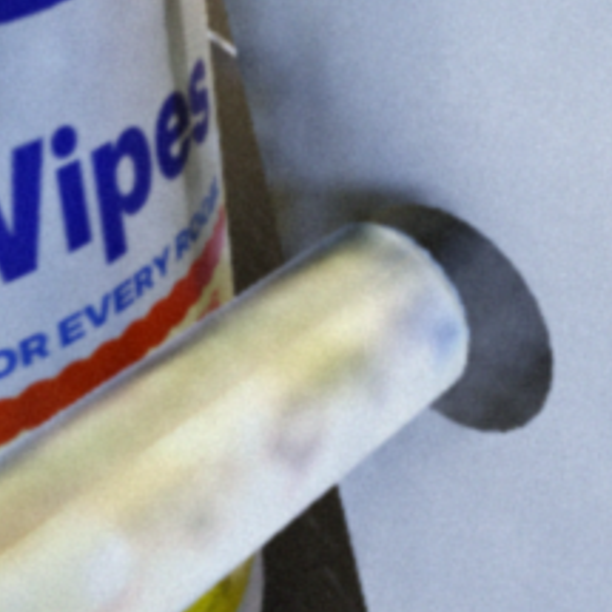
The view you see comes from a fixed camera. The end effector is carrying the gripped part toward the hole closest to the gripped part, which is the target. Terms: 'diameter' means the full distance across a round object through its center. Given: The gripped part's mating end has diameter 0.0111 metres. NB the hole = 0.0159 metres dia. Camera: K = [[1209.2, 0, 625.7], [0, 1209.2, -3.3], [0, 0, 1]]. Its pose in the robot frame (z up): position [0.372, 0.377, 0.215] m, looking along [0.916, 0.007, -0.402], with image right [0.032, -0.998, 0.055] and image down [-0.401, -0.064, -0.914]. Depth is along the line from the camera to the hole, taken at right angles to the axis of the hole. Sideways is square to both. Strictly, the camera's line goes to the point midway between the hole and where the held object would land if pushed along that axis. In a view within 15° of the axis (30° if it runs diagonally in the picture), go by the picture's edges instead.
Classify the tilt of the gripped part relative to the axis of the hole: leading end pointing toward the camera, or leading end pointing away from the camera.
toward

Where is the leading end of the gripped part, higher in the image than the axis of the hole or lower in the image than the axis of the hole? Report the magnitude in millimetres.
higher, 2.6 mm

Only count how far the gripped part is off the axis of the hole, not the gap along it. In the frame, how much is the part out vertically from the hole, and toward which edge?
2.6 mm, toward the top edge

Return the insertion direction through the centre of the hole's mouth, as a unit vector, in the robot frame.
[0.87, -0.50, 0.00]

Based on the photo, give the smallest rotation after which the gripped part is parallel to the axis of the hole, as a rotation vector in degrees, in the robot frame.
[3, 4, 5]

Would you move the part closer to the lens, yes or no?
No

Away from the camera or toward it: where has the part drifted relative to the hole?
Toward it

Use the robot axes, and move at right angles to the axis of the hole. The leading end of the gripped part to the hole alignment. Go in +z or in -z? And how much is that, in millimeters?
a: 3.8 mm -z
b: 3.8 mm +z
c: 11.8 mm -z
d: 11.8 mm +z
a

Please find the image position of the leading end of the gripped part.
(410, 295)

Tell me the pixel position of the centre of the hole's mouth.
(447, 320)

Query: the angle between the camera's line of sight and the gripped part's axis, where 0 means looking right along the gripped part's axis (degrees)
61.0°

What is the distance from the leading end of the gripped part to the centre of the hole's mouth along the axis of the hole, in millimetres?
3.2 mm

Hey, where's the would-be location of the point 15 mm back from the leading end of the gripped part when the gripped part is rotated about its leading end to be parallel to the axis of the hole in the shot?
(207, 451)

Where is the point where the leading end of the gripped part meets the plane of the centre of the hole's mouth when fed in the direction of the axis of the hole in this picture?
(444, 268)

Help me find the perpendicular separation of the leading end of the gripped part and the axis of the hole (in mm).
3.8 mm
